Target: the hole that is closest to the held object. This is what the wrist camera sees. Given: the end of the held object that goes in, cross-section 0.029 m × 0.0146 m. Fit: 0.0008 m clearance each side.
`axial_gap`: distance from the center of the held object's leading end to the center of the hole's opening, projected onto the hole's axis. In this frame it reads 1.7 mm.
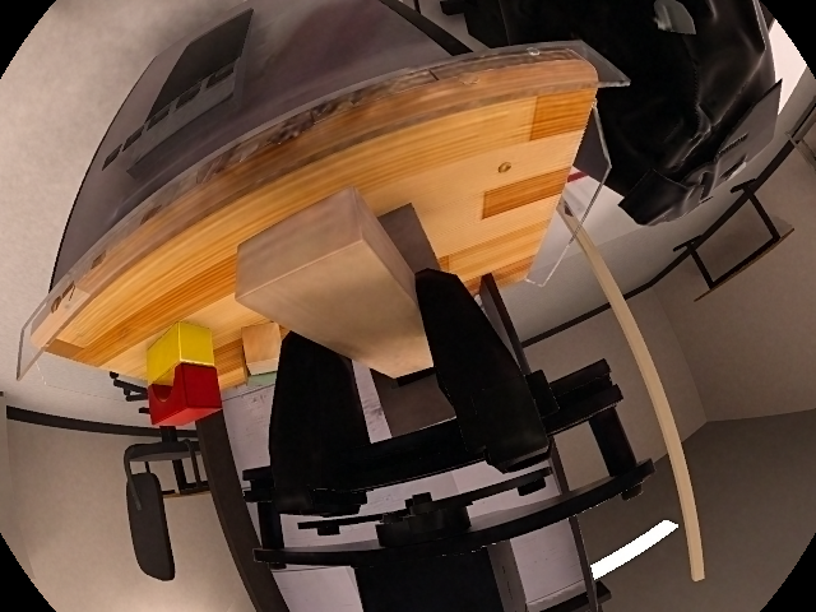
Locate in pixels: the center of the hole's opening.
[418, 359]

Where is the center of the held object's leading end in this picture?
[421, 353]

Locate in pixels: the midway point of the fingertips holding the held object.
[375, 313]

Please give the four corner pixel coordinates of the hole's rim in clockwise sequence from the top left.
[380, 355], [445, 329], [458, 364], [392, 389]

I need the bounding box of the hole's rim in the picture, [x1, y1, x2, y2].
[380, 329, 458, 389]

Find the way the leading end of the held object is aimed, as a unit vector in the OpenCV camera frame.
[0.30, 0.34, 0.89]

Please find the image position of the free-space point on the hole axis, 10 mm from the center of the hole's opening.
[413, 356]

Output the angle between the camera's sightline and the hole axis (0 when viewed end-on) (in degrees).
13.9°

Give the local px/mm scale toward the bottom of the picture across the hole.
2.3

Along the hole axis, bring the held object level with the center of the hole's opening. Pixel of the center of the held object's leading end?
[422, 354]

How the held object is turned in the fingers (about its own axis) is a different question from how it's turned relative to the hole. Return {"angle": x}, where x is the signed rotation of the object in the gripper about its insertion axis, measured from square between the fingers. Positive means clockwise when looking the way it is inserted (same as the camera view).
{"angle": 2.7}

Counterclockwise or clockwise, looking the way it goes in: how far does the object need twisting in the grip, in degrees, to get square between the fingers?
counterclockwise, 2.7 degrees

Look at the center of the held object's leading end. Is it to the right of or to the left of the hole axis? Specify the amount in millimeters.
Right, 2 mm

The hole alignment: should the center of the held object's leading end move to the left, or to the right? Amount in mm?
Left, 2 mm

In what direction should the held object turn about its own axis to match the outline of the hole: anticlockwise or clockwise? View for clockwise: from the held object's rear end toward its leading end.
Anticlockwise

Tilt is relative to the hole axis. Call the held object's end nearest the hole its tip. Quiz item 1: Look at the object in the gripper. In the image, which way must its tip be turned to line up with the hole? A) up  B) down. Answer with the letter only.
A

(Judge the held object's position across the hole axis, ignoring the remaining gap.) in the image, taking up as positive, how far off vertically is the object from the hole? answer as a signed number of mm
+2 mm

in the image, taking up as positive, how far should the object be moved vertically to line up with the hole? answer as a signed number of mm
-2 mm

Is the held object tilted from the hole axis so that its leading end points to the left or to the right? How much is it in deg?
Right, 4.4°
